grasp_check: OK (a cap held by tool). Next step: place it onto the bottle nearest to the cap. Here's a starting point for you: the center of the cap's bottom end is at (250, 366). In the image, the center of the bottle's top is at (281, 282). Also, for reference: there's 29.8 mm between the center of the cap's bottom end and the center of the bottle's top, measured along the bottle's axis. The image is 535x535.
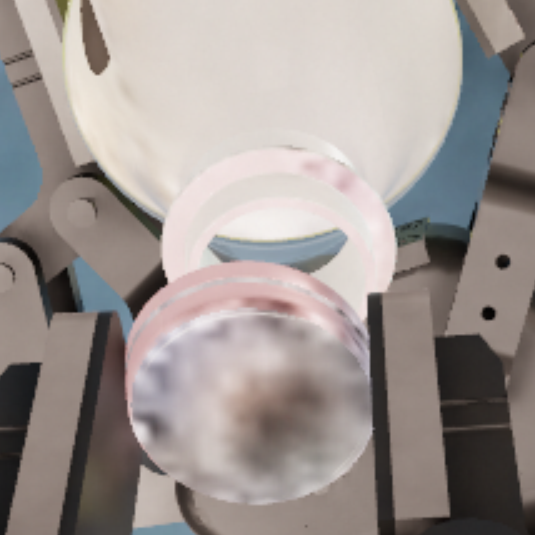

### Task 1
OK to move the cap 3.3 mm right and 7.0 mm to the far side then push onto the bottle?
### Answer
Yes. It's already straight, so go ahead.
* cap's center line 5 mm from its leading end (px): (248, 392)
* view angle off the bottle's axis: 31.7 degrees
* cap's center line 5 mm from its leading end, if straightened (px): (248, 392)
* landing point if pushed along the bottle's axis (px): (257, 234)
